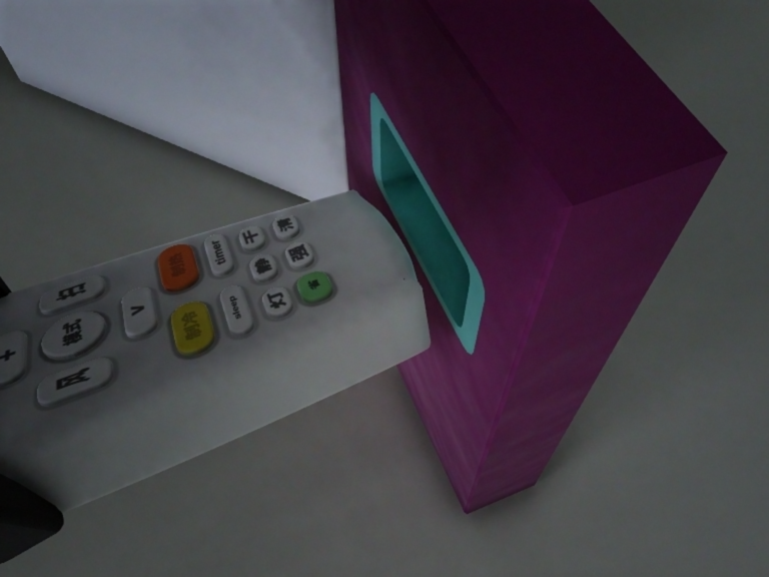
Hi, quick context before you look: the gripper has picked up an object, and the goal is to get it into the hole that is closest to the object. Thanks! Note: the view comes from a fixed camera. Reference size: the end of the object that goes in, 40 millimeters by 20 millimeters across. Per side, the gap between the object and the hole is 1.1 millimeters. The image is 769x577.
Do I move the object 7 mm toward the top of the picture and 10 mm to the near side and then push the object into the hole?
Not yet. Twist the object 18 deg clockwise, as seen from its rear end. Then make that move, and push it straight in.
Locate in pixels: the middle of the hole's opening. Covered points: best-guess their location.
(420, 221)
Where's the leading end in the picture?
(401, 261)
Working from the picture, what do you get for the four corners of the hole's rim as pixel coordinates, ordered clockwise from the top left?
(379, 111), (471, 271), (461, 333), (381, 183)
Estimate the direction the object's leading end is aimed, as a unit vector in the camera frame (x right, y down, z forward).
[0.92, -0.34, 0.17]
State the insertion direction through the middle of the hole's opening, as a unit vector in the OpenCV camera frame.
[0.93, -0.33, 0.20]
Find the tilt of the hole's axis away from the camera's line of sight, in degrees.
74 deg
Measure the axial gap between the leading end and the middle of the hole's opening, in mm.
4 mm
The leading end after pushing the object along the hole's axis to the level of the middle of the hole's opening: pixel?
(417, 255)
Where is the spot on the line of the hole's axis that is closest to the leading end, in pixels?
(402, 227)
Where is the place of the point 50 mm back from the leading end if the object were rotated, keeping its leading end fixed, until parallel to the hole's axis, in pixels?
(171, 340)
